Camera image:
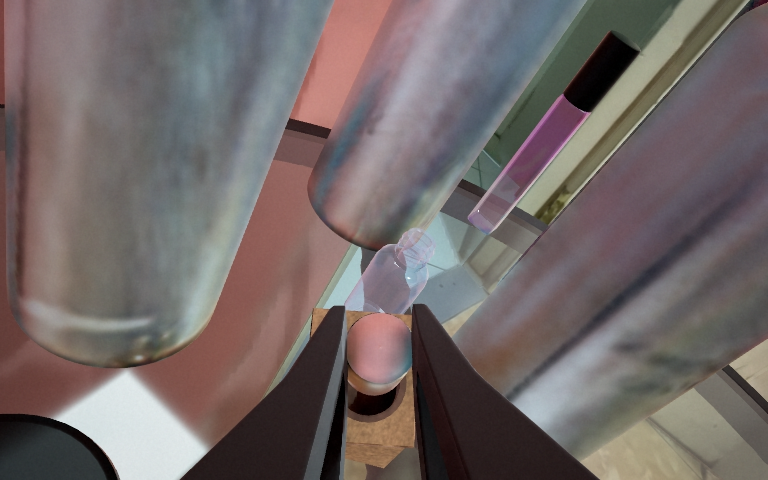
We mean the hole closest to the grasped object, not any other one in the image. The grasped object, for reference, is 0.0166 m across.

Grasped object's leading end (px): (373,363)
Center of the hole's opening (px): (368,382)
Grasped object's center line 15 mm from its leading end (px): (378,352)
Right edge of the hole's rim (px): (400,382)
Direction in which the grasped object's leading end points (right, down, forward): [-0.08, 0.38, 0.92]

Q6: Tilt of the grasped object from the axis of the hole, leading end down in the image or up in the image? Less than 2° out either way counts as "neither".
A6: neither

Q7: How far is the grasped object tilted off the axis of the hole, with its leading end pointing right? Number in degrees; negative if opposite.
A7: -2

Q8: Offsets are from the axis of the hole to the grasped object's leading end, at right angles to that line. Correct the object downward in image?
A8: Yes

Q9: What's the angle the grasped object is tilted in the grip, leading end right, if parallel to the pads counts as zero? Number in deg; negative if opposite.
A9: -4
